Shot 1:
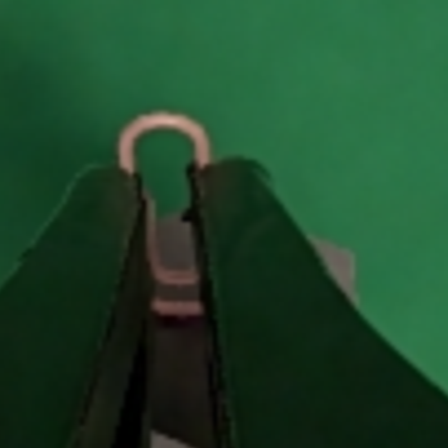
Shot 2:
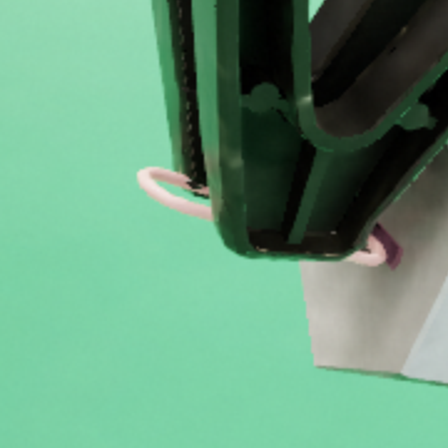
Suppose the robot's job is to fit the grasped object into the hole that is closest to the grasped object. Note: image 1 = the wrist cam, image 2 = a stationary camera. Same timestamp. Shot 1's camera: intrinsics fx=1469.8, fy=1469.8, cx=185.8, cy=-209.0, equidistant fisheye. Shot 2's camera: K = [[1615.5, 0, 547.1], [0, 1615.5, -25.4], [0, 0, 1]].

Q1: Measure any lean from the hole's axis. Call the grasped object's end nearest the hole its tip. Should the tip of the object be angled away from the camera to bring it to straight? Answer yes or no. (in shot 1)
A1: no
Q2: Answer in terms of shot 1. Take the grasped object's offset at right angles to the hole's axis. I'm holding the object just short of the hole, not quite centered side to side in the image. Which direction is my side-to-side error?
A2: Leftward.
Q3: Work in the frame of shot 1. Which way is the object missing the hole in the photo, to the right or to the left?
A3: It's missing it to the left.
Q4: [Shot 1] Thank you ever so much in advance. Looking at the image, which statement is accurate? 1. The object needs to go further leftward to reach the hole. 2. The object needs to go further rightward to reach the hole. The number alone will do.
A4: 2
